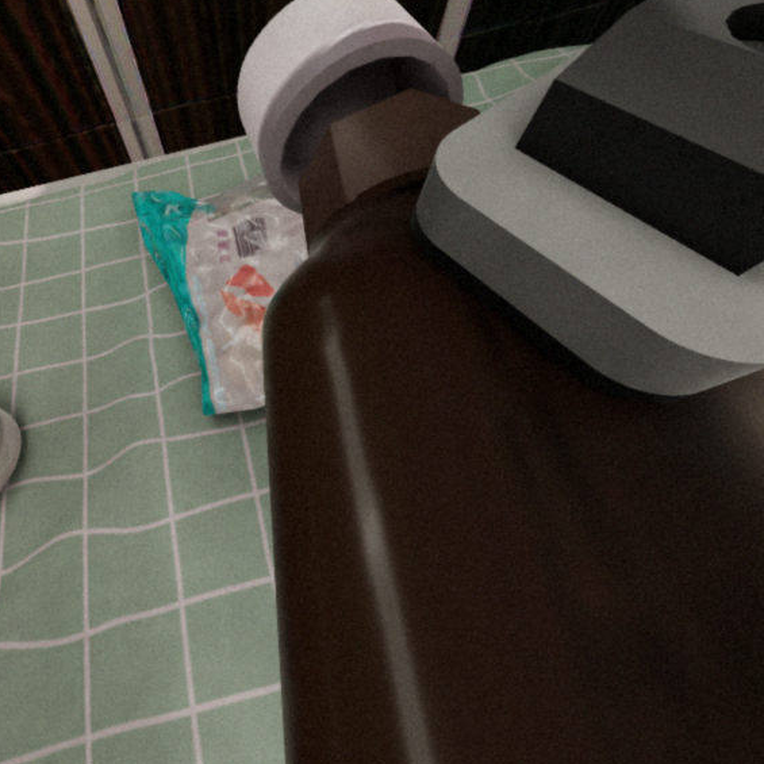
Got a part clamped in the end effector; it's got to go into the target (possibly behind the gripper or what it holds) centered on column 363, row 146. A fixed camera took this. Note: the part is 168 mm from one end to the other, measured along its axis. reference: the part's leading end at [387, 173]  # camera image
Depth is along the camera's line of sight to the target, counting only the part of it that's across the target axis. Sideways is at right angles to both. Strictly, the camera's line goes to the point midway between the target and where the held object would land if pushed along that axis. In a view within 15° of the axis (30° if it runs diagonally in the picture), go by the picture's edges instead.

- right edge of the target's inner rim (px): [447, 83]
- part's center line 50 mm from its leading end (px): [482, 491]
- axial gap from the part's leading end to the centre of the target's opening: 8.8 mm
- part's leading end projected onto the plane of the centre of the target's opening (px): [366, 142]
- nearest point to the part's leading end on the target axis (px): [383, 178]
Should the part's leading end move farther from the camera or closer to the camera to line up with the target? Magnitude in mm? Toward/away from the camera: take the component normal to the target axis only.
farther, 0.4 mm
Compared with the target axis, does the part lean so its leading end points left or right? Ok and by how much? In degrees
right, 11°
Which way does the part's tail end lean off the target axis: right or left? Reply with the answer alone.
left
